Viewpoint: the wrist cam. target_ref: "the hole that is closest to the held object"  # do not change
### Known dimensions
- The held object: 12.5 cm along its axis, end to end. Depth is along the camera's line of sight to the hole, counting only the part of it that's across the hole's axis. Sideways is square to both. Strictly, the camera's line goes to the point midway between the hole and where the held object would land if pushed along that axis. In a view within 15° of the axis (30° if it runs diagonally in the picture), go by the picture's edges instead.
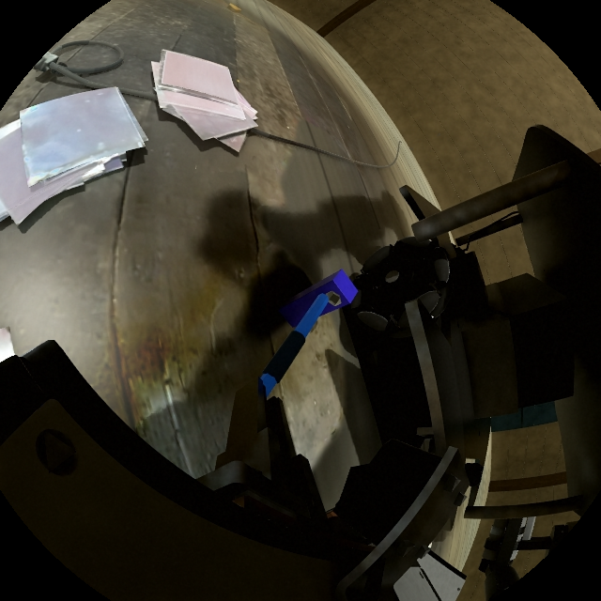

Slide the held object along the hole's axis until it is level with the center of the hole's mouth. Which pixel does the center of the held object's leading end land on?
(332, 286)
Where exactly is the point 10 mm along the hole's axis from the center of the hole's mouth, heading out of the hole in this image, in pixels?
(328, 305)
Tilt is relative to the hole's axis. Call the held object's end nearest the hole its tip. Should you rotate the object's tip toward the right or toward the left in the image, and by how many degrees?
Toward the right, 4°
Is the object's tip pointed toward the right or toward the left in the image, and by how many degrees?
Toward the left, 4°
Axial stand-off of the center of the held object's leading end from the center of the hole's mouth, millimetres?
17 mm
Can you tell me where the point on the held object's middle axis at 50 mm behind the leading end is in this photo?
(294, 342)
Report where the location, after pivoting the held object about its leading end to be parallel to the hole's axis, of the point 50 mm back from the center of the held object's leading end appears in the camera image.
(290, 339)
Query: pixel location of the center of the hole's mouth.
(333, 298)
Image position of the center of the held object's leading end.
(323, 297)
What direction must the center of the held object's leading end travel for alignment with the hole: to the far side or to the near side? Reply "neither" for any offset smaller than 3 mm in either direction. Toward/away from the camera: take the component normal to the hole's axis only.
far side
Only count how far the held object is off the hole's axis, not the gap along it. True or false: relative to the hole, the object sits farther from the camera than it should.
False
